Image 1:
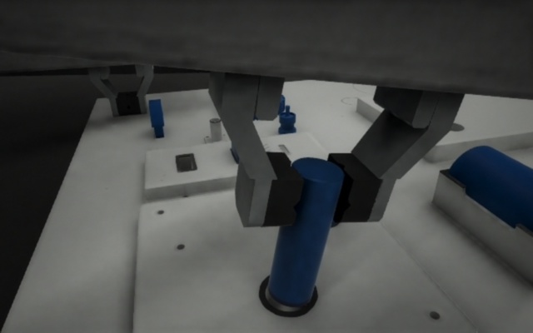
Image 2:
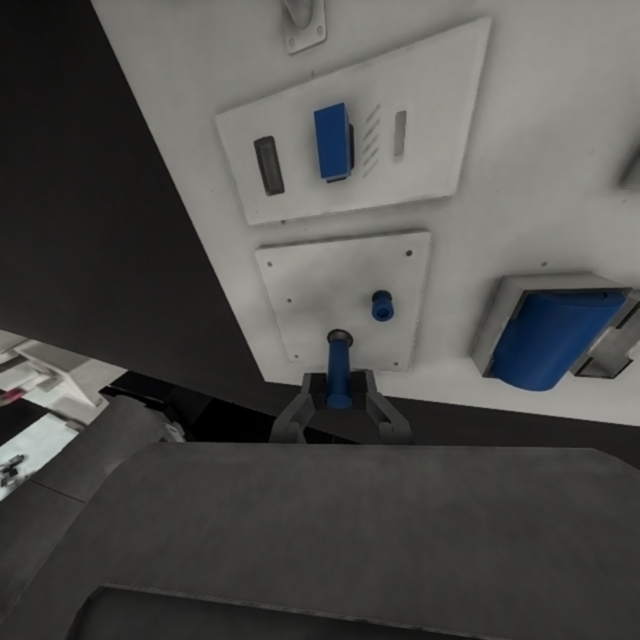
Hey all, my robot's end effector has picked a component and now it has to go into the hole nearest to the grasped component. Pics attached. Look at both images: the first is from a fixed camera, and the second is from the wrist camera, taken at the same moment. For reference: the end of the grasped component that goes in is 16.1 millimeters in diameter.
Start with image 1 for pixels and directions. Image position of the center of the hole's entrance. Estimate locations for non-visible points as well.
(288, 292)
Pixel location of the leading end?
(289, 290)
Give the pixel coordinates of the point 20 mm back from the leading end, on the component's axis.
(299, 246)
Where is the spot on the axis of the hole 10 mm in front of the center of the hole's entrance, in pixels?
(288, 272)
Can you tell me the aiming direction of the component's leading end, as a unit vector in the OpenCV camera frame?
[-0.14, 0.89, 0.43]
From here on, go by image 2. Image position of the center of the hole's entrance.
(340, 339)
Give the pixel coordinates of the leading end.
(338, 346)
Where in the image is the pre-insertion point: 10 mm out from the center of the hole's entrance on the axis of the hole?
(338, 347)
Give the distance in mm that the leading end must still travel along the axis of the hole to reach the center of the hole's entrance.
4.3 mm
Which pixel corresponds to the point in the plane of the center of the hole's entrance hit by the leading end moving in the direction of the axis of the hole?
(339, 342)
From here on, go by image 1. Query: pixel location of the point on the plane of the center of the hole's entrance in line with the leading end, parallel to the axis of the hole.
(289, 299)
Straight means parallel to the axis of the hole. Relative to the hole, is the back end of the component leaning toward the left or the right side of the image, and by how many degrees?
Toward the right side, 9 degrees
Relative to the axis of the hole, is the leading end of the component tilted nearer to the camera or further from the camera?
nearer
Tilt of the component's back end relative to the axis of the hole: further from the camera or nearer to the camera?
further
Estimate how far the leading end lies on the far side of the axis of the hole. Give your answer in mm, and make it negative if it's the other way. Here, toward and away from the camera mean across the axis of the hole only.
-3.1
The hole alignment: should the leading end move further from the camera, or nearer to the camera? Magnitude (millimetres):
3.1 mm further
